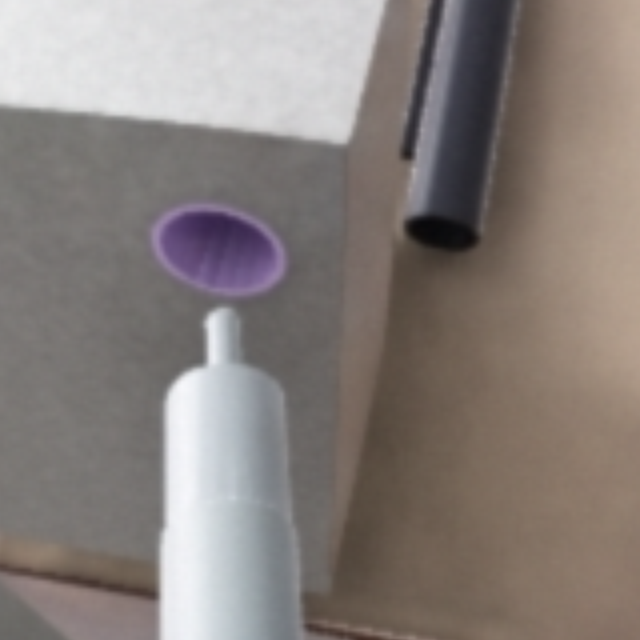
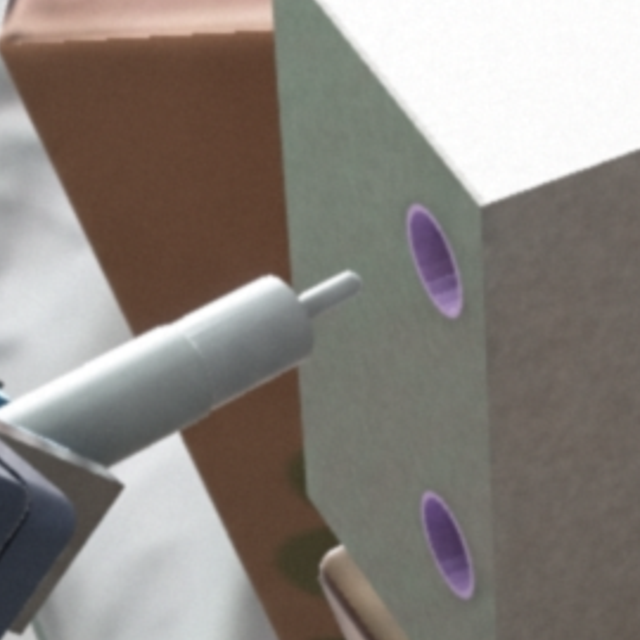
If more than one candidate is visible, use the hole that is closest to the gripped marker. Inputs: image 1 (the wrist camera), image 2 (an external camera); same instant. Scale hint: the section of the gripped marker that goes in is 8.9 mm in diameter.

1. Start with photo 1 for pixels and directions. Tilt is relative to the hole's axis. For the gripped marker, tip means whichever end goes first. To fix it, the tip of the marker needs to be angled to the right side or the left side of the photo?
It needs to be angled to the right side.
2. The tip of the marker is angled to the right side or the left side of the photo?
It is angled to the left side.
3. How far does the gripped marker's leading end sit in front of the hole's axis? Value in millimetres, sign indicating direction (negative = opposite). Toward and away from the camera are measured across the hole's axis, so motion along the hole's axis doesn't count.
4.4
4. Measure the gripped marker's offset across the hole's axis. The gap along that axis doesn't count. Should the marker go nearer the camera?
No
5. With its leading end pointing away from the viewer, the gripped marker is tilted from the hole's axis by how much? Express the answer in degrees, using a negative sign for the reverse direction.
9
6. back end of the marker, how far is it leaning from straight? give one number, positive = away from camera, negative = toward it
-9°
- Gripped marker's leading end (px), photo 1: [223, 312]
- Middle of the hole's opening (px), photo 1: [218, 251]
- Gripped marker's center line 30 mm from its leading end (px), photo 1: [232, 633]
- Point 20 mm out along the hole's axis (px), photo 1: [161, 437]
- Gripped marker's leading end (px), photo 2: [358, 280]
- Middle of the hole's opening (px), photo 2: [434, 261]
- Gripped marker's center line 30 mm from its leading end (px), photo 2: [116, 406]
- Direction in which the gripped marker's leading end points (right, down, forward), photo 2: [0.72, -0.39, 0.57]
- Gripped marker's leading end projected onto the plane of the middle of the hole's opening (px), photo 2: [446, 248]
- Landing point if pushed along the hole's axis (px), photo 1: [248, 226]
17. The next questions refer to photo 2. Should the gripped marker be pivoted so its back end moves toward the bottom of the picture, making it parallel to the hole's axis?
No
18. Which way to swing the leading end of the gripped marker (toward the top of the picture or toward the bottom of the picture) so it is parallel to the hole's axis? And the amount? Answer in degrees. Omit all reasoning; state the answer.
Down, 7 deg
